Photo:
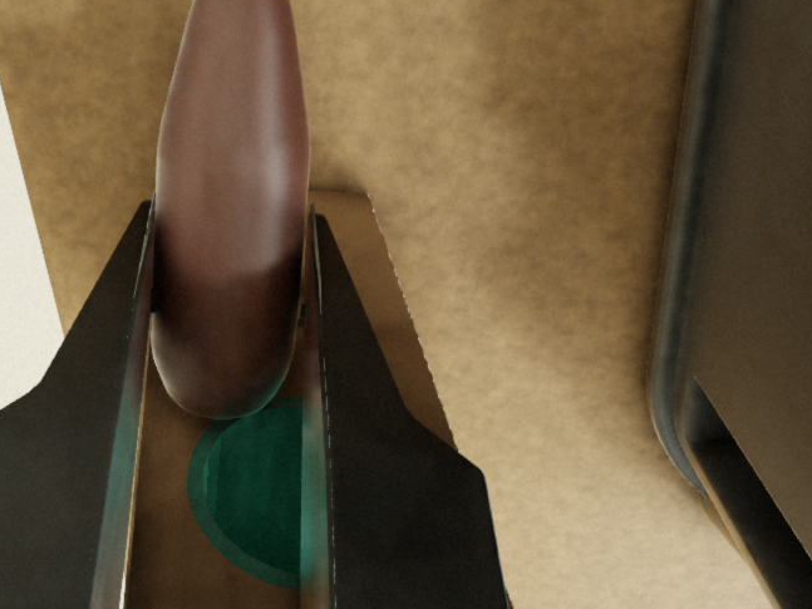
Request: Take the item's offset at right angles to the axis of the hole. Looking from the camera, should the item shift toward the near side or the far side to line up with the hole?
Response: Near side

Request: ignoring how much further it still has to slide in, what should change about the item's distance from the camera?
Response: make it closer

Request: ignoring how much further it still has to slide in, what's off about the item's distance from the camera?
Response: it's too far

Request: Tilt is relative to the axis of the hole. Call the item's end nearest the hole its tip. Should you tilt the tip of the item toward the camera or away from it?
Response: away

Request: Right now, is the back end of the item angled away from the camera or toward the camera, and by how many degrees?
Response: Away from the camera, 12 degrees

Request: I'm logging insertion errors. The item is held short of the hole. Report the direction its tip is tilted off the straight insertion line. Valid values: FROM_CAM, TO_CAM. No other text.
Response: TO_CAM

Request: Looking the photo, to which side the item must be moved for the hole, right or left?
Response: Right

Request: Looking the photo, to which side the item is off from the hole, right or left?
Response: Left

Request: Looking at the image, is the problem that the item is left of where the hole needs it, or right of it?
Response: It's left of it.

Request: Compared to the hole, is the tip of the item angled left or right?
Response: Right.
